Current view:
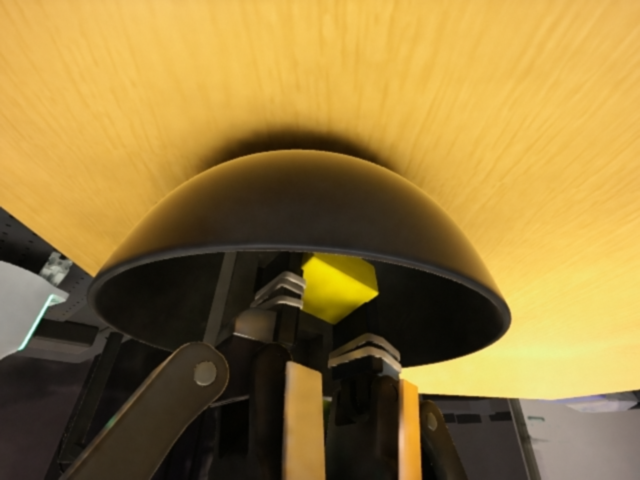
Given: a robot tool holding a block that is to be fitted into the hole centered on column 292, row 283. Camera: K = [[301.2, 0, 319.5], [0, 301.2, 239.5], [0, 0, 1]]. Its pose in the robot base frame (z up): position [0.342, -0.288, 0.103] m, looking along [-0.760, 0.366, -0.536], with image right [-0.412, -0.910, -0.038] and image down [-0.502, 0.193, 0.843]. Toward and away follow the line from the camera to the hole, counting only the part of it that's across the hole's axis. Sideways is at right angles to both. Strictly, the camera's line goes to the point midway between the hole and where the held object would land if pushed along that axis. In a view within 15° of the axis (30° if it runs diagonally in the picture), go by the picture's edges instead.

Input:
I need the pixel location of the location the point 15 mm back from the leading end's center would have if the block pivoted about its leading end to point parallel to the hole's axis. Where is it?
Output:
(323, 286)

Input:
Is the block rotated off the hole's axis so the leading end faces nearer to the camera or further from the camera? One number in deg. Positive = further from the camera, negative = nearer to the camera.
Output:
-15

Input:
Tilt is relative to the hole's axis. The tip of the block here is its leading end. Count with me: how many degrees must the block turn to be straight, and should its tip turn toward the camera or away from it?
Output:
15 degrees, away from the camera.

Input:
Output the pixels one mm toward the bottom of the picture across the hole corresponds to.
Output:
2.0

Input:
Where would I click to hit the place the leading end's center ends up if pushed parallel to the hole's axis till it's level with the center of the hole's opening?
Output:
(290, 306)

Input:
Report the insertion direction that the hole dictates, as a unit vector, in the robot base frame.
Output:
[-0.56, 0.83, 0.00]

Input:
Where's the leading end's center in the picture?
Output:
(305, 297)

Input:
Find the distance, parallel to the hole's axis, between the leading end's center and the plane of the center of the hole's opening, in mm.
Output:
15 mm

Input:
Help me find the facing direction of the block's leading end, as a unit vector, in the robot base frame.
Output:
[-0.44, 0.86, 0.24]

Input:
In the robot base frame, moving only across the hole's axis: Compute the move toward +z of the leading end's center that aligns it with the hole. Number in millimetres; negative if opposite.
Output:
-12

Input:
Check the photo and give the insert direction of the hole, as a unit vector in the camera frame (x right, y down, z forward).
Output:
[-0.52, 0.44, 0.73]

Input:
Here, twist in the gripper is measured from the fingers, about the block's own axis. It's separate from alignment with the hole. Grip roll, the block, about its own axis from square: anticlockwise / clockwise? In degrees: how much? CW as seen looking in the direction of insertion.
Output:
5° clockwise

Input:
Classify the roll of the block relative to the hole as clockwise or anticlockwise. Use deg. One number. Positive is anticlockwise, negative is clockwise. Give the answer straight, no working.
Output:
-7

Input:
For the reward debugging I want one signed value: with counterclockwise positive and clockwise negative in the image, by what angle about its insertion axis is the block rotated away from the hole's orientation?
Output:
-7°

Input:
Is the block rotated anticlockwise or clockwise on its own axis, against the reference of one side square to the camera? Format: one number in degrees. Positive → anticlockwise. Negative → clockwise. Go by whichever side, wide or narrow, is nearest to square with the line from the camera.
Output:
36

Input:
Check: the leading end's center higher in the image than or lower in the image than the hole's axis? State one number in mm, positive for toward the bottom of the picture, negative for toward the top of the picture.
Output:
9

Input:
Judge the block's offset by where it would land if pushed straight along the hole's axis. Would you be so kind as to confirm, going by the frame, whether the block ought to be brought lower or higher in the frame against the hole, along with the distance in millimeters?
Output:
Higher, 9 mm

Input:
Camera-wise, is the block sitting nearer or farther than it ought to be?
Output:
nearer

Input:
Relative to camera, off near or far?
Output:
Near

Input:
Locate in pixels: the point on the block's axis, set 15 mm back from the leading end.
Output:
(327, 279)

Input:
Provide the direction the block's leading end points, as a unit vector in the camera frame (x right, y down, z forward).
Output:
[-0.61, 0.59, 0.53]
